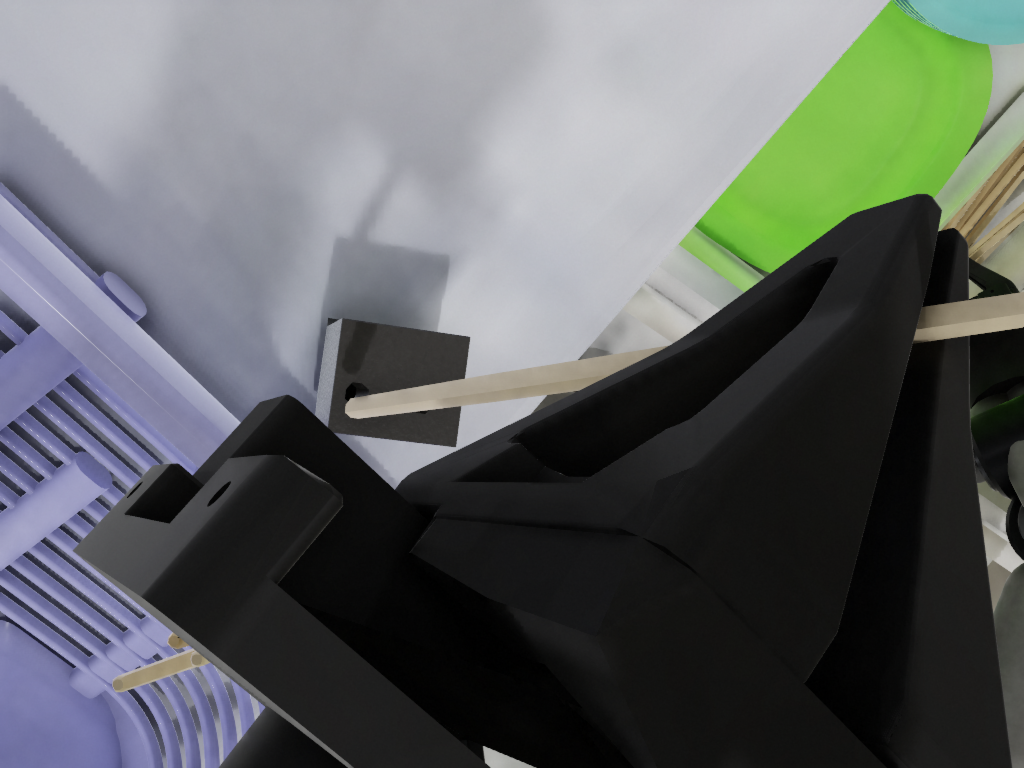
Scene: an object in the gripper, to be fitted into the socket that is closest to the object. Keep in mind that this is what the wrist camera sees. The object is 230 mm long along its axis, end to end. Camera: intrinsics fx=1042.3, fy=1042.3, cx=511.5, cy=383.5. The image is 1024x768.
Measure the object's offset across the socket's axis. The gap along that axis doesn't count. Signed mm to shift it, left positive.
-3 mm
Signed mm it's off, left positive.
3 mm
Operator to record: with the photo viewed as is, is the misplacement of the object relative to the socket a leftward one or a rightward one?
Leftward
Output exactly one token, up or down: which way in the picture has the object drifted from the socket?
down
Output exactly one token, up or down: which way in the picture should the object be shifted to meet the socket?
up
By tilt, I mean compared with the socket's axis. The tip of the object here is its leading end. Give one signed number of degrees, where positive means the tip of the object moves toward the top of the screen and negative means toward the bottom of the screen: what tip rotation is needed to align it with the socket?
5
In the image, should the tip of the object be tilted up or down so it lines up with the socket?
up
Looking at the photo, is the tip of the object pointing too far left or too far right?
It's pointing too far left.
